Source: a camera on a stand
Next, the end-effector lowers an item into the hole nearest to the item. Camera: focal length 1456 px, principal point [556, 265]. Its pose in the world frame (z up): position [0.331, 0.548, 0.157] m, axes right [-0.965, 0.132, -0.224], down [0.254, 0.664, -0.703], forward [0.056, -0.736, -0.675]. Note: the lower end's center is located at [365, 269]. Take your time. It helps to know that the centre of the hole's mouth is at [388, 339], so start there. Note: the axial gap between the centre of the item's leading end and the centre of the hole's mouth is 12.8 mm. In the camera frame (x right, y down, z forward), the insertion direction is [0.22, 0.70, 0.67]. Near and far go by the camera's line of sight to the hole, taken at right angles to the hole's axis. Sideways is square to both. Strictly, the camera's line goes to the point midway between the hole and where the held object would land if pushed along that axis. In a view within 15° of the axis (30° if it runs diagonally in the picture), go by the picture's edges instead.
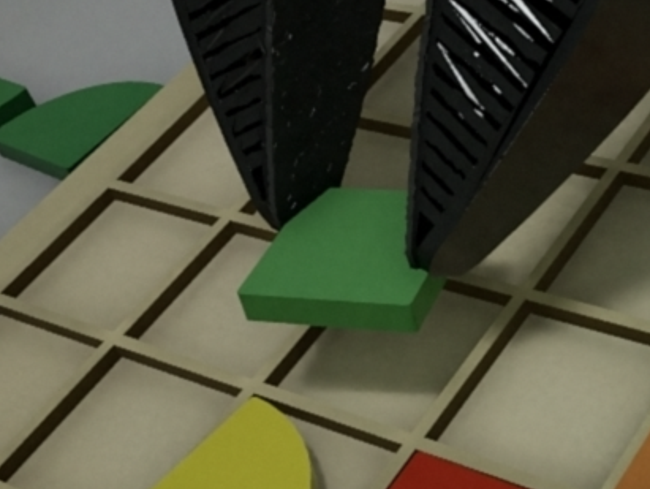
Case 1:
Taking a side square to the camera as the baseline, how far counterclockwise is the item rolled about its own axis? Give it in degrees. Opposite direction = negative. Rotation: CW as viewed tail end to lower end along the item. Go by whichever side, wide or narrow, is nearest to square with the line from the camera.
-32

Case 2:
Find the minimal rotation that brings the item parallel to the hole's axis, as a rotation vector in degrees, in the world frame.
[-7, 5, 0]

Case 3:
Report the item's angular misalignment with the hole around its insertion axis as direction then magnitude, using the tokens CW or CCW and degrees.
CCW 16

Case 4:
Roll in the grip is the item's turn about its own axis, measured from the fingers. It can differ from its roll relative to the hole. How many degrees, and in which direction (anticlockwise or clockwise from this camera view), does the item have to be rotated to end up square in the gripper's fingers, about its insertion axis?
18°, clockwise

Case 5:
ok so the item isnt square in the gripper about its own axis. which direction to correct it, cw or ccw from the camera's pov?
cw

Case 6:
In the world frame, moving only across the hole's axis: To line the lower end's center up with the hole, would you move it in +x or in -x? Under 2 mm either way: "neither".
neither

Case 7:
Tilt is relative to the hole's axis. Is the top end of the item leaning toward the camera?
No

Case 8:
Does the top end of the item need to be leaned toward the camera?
Yes

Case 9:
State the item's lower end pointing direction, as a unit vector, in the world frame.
[0.09, 0.12, -0.99]

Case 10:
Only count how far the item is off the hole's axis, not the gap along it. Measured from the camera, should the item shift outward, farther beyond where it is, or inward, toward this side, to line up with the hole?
Inward

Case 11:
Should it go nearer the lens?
Yes
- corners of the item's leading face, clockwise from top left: [320, 212], [480, 220], [417, 333], [244, 320]
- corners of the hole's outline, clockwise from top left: [368, 255], [514, 295], [411, 434], [261, 383]
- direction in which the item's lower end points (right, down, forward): [0.15, 0.80, 0.58]
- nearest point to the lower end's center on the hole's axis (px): [361, 279]
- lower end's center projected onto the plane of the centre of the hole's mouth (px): [392, 328]
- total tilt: 9°
